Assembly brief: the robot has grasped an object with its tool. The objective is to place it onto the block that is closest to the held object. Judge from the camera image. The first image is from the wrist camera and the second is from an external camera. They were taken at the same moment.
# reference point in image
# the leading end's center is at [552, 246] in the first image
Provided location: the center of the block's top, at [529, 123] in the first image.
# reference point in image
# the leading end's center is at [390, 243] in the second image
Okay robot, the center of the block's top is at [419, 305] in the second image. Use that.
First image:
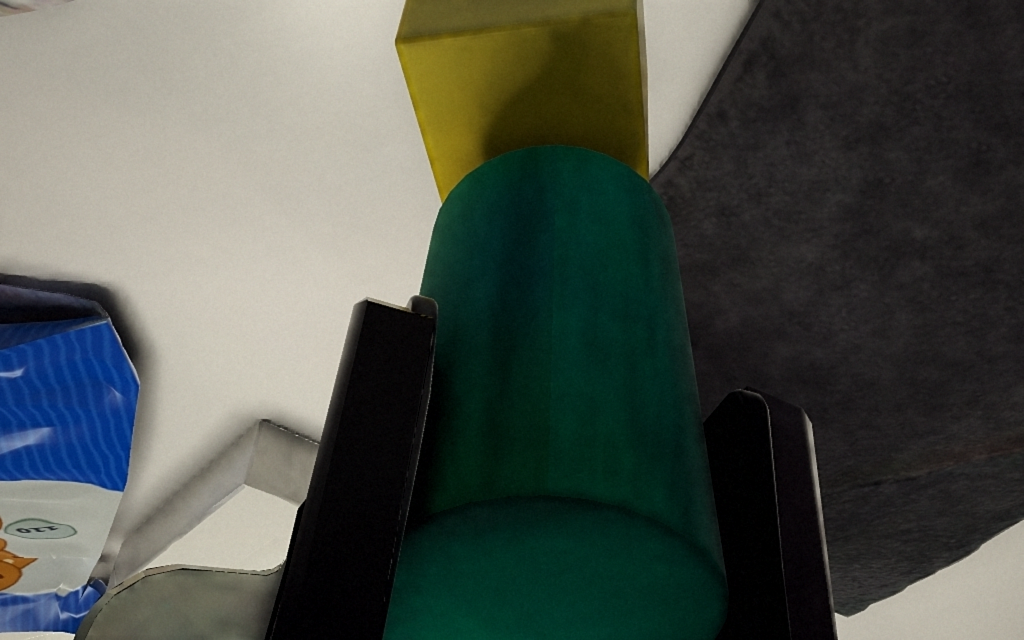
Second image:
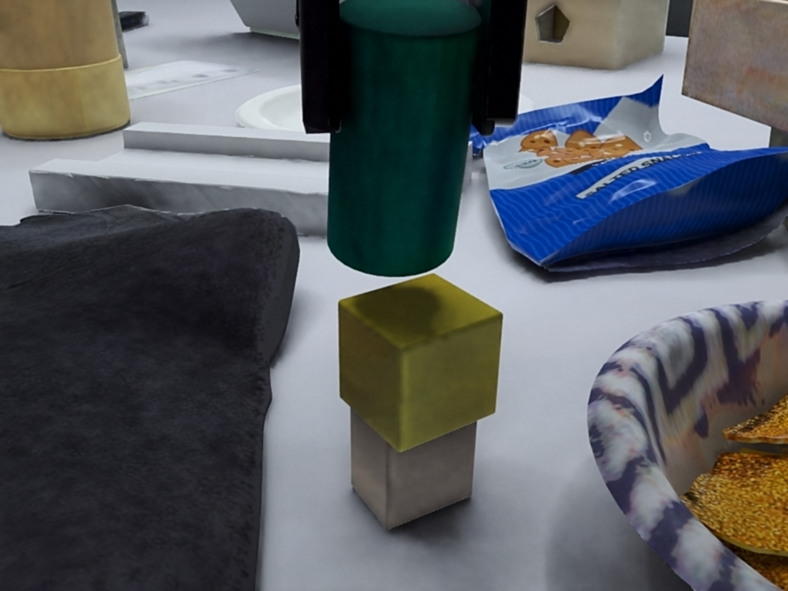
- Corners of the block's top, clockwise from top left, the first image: [392, 36], [638, 11], [647, 198], [440, 213]
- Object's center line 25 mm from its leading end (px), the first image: [550, 380]
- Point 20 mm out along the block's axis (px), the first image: [523, 232]
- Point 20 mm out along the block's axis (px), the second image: [419, 228]
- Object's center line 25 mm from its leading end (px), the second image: [396, 148]
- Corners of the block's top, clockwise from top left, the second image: [336, 298], [435, 271], [506, 313], [399, 347]
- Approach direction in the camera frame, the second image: [0.01, 0.90, 0.43]
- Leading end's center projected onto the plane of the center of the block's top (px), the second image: [391, 294]
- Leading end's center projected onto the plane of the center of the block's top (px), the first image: [554, 175]
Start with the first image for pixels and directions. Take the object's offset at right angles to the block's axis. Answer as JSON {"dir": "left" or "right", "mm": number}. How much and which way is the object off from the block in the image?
{"dir": "right", "mm": 3.6}
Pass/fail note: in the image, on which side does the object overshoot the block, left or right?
Right
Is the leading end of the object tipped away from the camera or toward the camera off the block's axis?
Away
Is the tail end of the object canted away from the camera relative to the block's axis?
No
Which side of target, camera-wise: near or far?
Far.
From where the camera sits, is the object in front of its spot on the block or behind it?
behind
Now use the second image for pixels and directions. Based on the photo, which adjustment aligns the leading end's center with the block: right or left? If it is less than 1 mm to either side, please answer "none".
Right
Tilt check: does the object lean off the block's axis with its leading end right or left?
Left
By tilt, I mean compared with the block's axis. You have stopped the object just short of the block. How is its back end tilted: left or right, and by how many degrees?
Right, 4°
